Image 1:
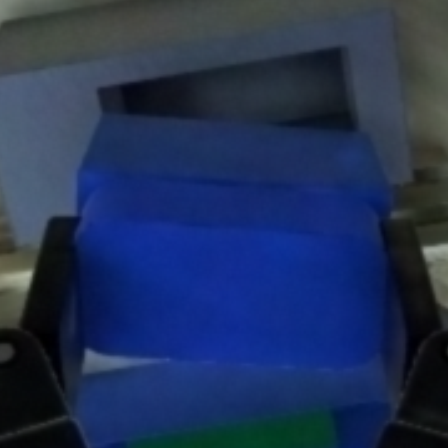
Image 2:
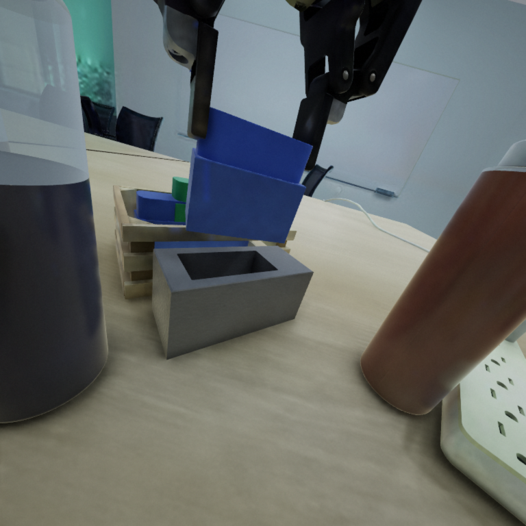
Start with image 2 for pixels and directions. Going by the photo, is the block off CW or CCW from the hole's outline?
It's off 15° CW.

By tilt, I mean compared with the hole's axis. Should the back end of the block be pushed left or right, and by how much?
Left, 2°

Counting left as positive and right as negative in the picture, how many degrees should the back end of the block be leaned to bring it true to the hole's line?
2°

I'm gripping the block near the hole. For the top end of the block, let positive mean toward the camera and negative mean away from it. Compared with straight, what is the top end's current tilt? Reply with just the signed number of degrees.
5

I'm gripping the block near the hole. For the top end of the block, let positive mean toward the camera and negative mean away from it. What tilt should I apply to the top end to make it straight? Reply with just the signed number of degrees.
-5

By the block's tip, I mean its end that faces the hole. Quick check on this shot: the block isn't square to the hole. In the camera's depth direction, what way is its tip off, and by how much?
Away from the camera, 5°

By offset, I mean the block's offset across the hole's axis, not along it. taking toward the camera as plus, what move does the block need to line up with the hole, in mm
+5.0 mm

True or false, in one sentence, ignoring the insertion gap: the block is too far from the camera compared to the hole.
True, it is too far from the camera.

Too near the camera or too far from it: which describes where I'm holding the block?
Too far from it.

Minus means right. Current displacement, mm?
1.5 mm

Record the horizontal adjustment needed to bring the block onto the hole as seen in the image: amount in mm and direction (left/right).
1.5 mm right
